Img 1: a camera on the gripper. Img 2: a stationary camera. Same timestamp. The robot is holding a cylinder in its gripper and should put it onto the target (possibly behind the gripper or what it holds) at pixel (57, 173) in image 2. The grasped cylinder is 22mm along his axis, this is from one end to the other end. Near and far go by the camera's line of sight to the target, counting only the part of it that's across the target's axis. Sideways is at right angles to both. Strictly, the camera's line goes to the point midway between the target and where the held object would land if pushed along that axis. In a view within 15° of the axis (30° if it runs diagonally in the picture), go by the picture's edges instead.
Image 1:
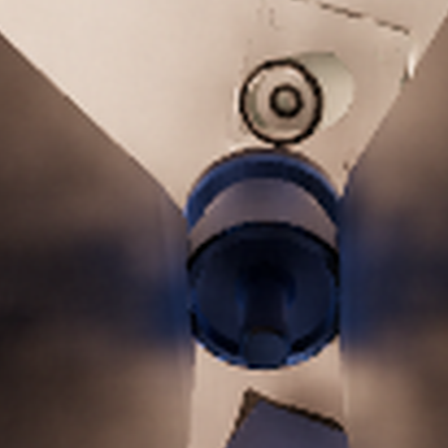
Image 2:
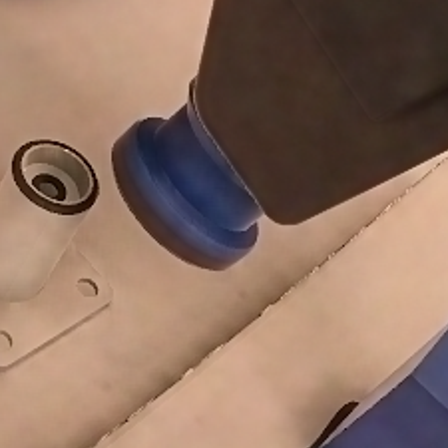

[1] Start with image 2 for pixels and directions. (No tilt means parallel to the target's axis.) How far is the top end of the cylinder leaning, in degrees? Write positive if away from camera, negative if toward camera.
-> +15°

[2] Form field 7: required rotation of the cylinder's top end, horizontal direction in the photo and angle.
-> Left, 13°

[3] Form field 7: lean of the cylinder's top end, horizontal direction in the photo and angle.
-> Right, 13°

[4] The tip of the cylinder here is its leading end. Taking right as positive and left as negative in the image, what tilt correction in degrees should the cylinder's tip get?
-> 13°

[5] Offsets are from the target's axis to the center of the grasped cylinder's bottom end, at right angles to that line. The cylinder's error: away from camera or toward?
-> Toward the camera.

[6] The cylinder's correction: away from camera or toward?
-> Away from the camera.

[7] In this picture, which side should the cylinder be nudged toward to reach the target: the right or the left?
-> It should be nudged toward the left.

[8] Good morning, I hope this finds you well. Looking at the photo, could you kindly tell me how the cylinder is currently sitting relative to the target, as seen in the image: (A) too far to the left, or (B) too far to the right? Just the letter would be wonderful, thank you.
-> B

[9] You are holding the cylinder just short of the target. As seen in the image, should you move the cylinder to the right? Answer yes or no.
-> No
